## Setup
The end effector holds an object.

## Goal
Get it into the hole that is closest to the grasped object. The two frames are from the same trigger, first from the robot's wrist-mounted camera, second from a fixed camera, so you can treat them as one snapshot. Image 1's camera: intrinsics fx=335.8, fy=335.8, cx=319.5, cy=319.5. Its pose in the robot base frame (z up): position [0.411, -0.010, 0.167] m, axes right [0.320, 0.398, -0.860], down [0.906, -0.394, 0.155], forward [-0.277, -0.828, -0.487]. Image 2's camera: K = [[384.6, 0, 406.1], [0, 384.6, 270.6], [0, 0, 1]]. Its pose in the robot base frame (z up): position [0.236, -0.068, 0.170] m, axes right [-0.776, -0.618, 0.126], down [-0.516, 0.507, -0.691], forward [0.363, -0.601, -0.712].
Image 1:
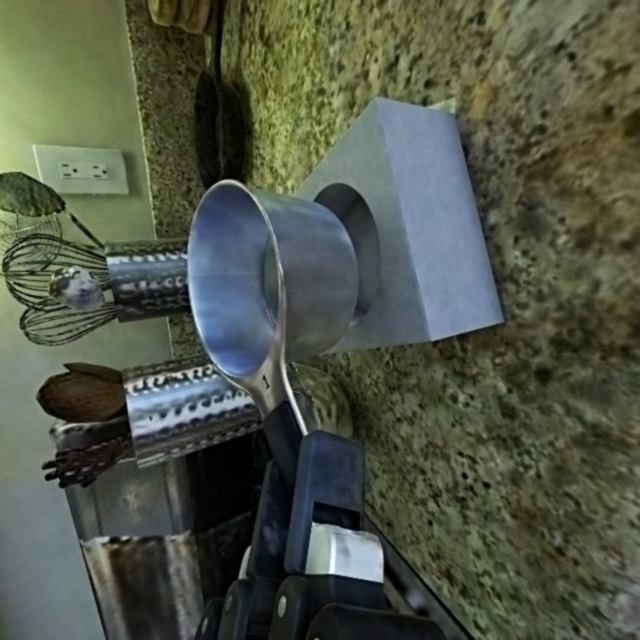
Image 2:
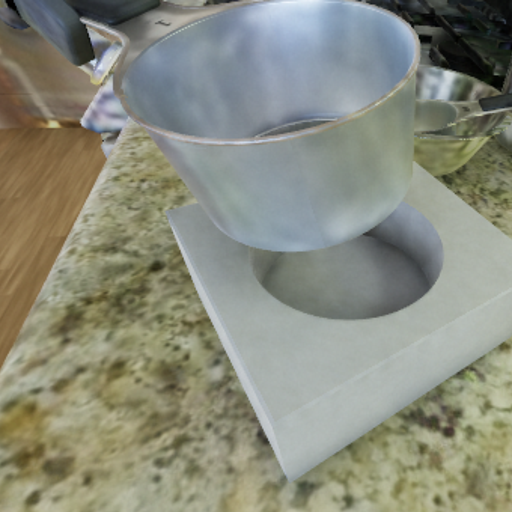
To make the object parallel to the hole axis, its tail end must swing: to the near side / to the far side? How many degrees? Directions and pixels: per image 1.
12° to the far side

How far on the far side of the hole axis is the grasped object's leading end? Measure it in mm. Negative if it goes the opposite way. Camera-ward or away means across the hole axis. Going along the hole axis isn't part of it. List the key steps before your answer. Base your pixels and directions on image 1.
Image 1: leading end at x=304, y=280, hole at x=334, y=257
Image 2: leading end at x=311, y=176, hole at x=349, y=242
Let g be the gap along the axis, d the offset away from image 1's camera, and s the offset downward in image 1
s ≈ 11.1 mm
In image 1 it looks 16.9 mm out along the axis: 0.84 g + 0.54 d - 0.02 s = 16.9
In image 2 it looks -15.7 mm across the axis (right is positive): 0.95 d - 0.31 s = -15.7
Solving: g = 28.7 mm, d = -12.9 mm
=> -12.9

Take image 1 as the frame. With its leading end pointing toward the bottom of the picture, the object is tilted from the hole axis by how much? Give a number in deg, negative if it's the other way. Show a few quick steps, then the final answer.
Leading end at x=304, y=280
50 mm back along its center line: x=216, y=284
If it were straight, that would be at x=209, y=291
The difference has a component of 6.8 px toward the top of the picture
At about 2.24 px/mm, that's 6.8 / 2.24 = 3.0 mm
Its tail end leans asin(3.0 / 50) = 3° that way, so its leading end points toward the bottom of the picture
=> +3
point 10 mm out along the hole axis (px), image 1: x=320, y=259
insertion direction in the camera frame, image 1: [0.86, -0.15, 0.49]
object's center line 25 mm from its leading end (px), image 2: x=294, y=118
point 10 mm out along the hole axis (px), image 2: x=350, y=225
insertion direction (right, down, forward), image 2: [-0.13, 0.69, 0.71]
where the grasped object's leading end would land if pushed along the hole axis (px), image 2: x=314, y=231
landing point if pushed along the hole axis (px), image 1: x=348, y=275

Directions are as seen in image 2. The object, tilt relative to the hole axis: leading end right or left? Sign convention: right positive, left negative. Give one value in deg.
+10

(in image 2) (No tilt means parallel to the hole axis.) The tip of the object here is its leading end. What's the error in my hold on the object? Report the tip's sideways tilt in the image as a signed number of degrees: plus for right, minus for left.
10°
